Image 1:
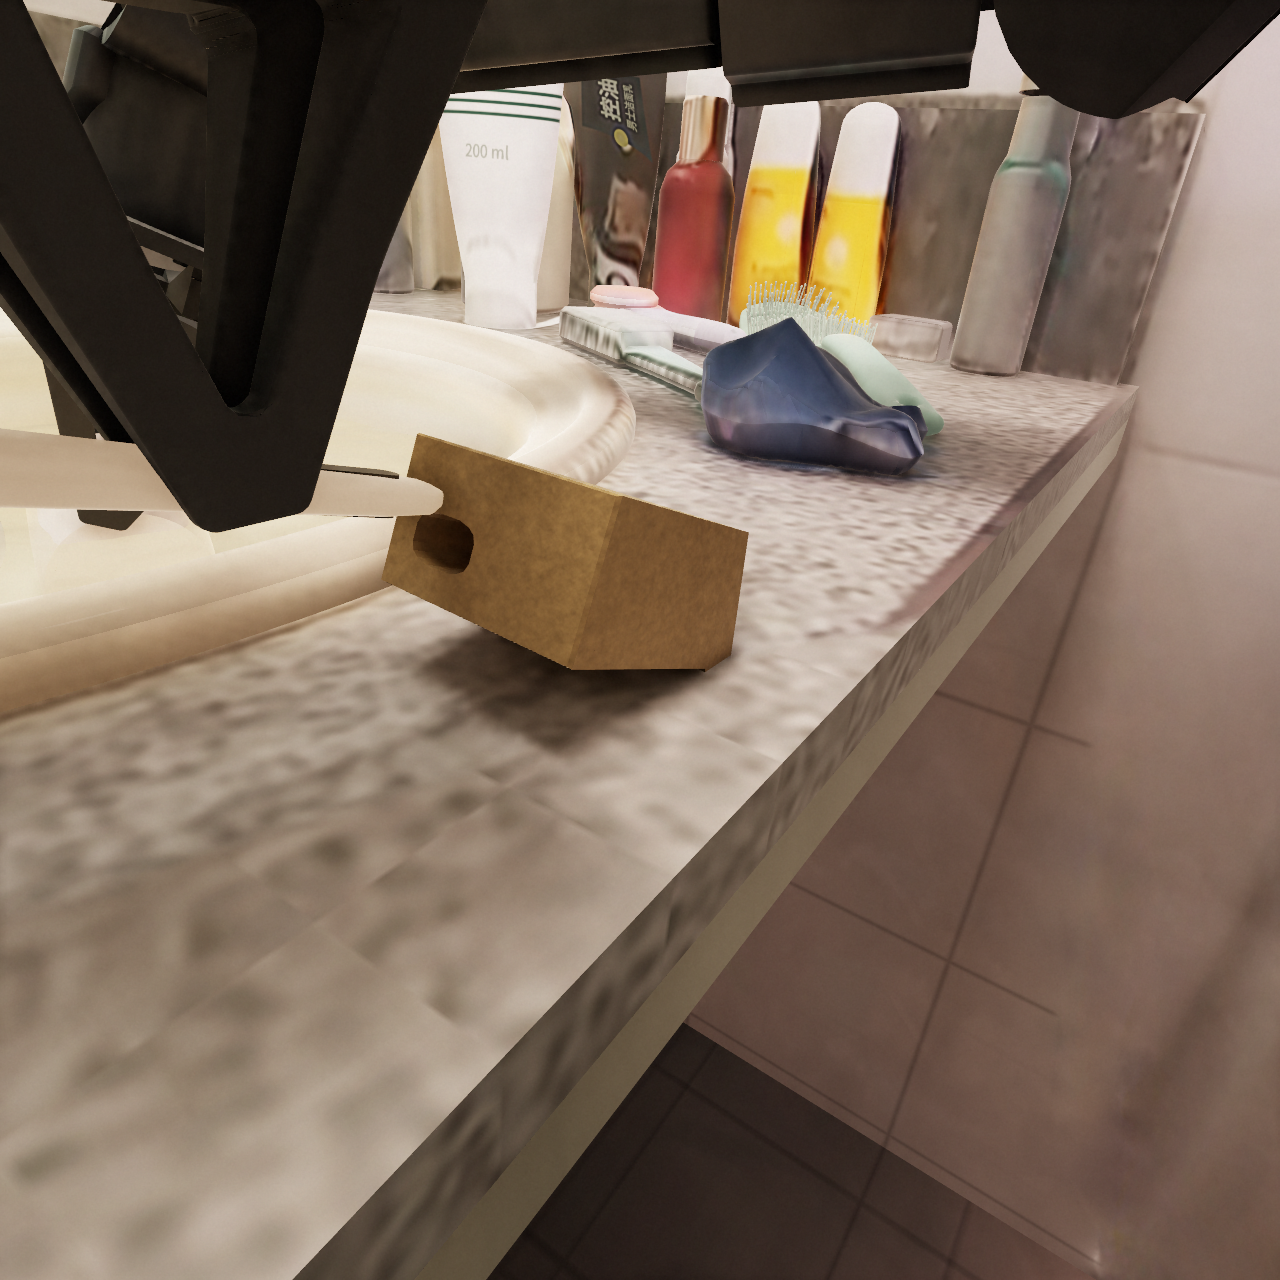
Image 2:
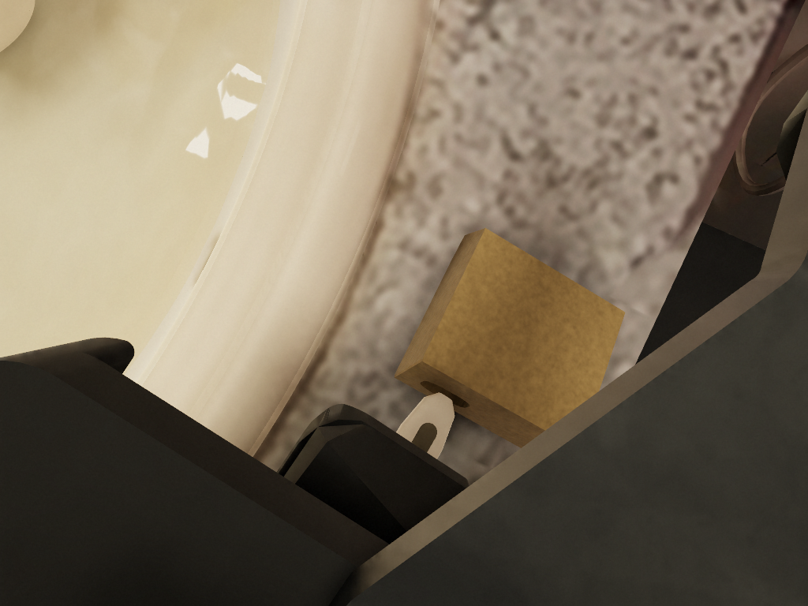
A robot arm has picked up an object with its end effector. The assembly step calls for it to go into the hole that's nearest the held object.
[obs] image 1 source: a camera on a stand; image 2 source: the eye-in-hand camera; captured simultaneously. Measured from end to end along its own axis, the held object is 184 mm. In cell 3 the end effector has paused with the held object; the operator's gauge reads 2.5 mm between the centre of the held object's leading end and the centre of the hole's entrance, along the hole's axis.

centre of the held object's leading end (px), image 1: (435, 497)
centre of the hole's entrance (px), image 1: (442, 542)
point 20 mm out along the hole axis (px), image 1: (342, 526)
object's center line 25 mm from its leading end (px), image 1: (291, 487)
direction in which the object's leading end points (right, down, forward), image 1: [0.64, -0.08, 0.76]
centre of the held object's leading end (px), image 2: (445, 396)
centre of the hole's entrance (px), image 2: (444, 394)
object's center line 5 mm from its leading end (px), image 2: (435, 413)
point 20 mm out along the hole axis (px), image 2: (413, 462)
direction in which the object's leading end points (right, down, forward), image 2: [0.52, -0.81, 0.26]
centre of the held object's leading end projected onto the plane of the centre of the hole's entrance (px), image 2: (449, 388)
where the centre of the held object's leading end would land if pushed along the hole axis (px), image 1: (446, 499)
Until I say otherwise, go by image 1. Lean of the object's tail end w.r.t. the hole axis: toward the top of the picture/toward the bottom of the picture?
down
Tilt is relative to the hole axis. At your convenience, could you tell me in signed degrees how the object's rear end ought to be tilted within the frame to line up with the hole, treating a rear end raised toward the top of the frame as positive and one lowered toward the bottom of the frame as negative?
+7°
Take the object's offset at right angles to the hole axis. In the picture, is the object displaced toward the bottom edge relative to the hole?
No
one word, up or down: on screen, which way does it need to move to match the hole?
down
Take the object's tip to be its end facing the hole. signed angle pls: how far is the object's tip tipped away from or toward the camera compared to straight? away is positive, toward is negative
-5°
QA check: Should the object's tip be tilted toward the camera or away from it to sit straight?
The tip should be tilted 5° away from the camera.
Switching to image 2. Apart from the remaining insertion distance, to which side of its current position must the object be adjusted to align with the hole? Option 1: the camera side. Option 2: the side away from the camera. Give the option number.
2
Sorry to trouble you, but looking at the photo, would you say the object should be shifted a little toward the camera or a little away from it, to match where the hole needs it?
away
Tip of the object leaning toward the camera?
Yes
